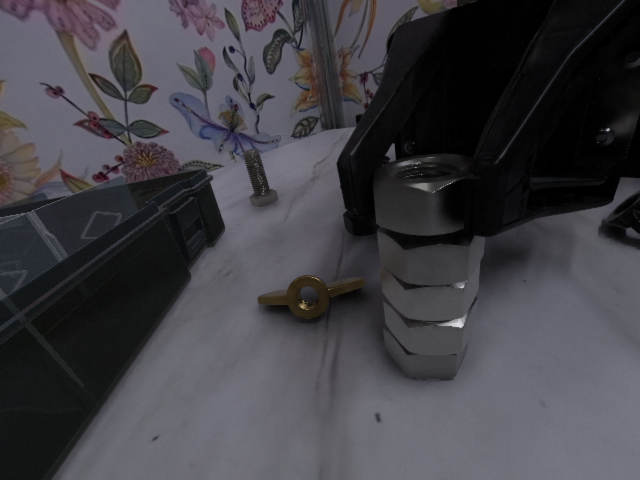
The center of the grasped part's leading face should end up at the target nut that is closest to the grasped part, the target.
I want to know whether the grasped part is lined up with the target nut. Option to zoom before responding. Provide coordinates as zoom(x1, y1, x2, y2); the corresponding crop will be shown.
zoom(350, 130, 550, 330)
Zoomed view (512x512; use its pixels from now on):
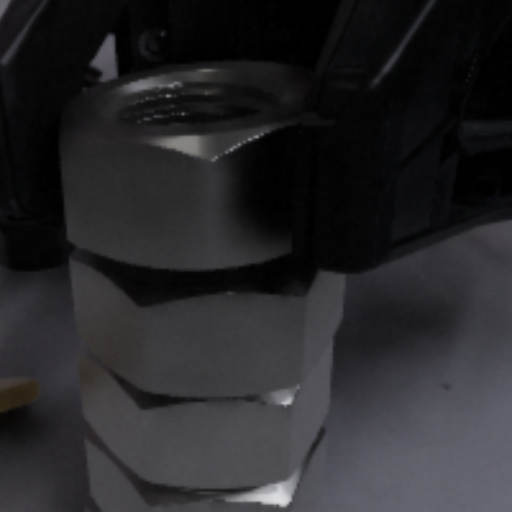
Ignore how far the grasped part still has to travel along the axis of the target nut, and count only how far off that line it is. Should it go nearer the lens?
No
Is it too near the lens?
Yes
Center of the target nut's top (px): (202, 234)
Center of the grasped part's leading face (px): (192, 215)
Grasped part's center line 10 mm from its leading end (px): (192, 116)
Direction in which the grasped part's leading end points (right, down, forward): [0.17, 0.87, 0.46]
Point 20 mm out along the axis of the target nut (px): (198, 29)
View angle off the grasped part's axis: 65 deg
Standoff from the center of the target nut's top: 3 mm
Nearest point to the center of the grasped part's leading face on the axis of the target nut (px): (202, 209)
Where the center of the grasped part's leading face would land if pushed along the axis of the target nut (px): (193, 240)
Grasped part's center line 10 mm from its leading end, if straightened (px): (190, 116)
